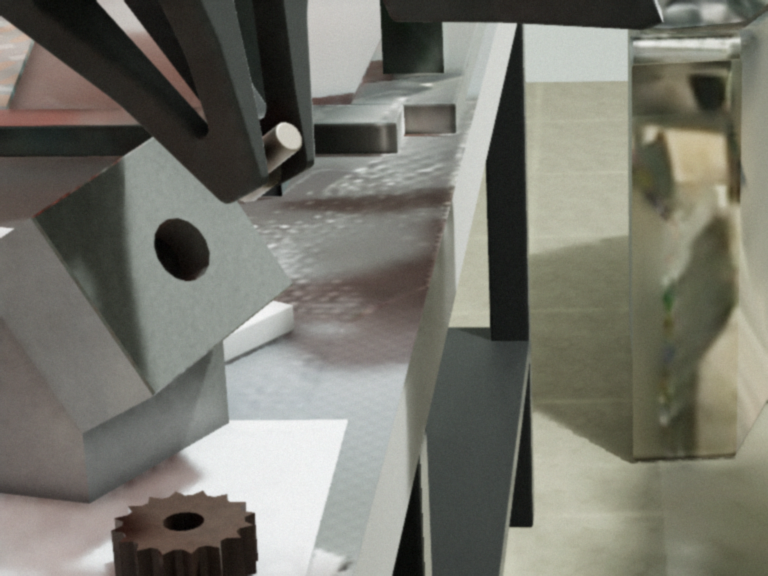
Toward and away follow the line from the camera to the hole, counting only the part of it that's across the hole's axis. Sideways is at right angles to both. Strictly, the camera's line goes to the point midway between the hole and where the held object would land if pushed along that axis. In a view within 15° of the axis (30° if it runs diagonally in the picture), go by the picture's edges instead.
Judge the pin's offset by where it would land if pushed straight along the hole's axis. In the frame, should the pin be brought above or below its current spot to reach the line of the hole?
Below
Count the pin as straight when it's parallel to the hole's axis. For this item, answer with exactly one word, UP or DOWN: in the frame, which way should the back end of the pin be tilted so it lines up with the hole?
DOWN
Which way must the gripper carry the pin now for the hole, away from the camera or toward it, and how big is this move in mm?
Away from the camera, 4.8 mm.
